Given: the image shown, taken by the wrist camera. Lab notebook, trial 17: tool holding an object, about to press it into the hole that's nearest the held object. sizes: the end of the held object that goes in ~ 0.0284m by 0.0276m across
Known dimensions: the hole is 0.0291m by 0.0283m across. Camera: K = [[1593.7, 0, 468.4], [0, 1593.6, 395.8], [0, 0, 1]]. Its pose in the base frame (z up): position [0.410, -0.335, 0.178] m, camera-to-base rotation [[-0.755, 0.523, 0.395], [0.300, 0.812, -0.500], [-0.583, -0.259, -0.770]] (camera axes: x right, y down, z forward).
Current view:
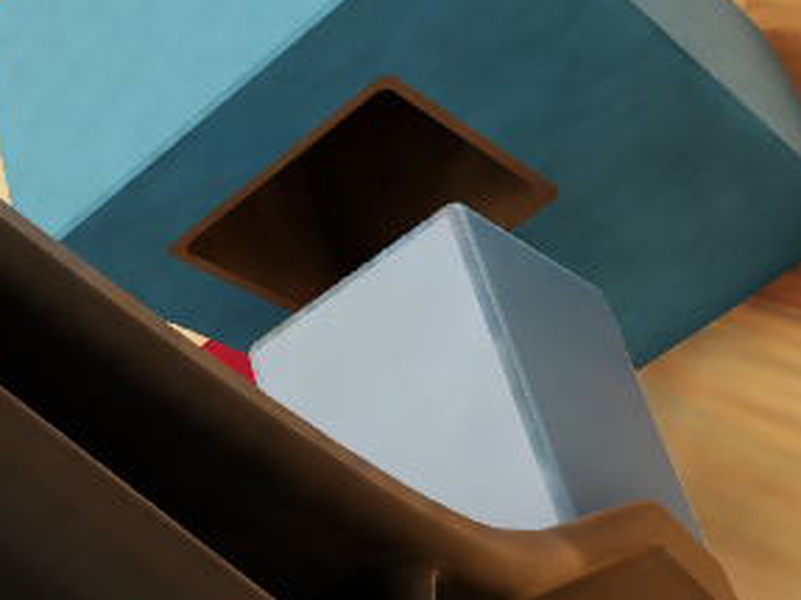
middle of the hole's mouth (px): (370, 221)
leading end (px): (428, 315)
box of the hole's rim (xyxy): [180, 85, 547, 332]
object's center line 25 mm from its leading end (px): (499, 523)
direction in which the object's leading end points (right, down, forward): [-0.28, -0.82, 0.49]
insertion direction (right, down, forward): [-0.30, -0.81, 0.50]
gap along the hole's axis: 1.2 cm
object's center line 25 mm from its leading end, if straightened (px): (504, 520)
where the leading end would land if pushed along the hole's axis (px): (395, 223)
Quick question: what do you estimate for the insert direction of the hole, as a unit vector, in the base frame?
[0.00, -1.00, 0.00]
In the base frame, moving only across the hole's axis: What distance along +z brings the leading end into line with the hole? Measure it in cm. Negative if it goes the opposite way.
0.3
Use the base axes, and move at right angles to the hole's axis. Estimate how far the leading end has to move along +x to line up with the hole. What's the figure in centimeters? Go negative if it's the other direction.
0.1
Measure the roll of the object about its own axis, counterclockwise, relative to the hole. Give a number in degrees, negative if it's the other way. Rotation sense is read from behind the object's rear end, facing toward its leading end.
0
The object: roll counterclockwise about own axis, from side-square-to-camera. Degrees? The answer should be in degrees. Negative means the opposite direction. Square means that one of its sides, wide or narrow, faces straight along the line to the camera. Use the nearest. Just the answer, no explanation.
28
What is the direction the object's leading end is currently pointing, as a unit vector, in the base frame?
[-0.02, -1.00, 0.00]
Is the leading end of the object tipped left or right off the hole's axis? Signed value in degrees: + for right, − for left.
1
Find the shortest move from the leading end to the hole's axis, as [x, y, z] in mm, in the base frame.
[1.2, 0.0, 2.9]
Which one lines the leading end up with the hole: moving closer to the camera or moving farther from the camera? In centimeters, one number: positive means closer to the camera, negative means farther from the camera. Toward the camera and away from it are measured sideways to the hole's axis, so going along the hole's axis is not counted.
0.2
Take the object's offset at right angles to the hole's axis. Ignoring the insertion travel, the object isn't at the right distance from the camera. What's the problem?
It's too far from the camera.
